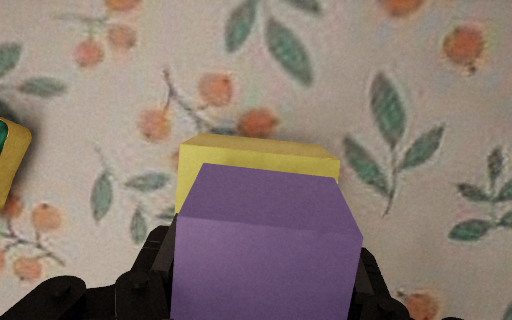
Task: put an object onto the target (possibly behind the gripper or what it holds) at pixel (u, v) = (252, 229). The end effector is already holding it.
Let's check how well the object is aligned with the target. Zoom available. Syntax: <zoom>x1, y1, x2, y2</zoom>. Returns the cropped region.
<zoom>140, 10, 450, 320</zoom>
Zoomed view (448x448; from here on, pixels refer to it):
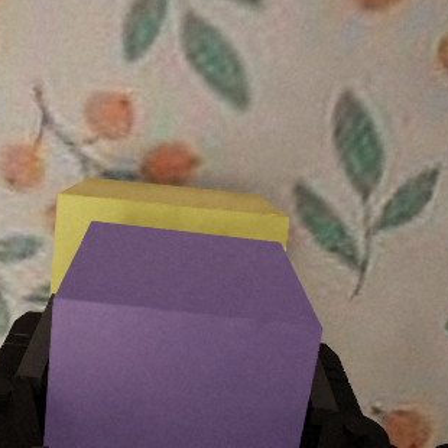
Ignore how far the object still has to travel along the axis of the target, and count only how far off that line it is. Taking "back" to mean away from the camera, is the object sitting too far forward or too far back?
too far forward
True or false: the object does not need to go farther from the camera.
False
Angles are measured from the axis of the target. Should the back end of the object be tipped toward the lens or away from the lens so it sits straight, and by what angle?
Toward the lens, 9°
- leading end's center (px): (175, 318)
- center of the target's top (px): (162, 317)
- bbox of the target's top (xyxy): [39, 192, 291, 436]
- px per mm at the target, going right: 3.3
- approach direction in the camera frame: [0.00, -0.13, 0.99]
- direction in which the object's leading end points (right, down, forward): [0.02, -0.28, 0.96]
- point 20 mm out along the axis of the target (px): (161, 338)
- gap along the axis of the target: 20.2 mm
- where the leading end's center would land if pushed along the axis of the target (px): (174, 298)
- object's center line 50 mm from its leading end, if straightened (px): (178, 394)
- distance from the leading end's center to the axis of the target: 6.9 mm
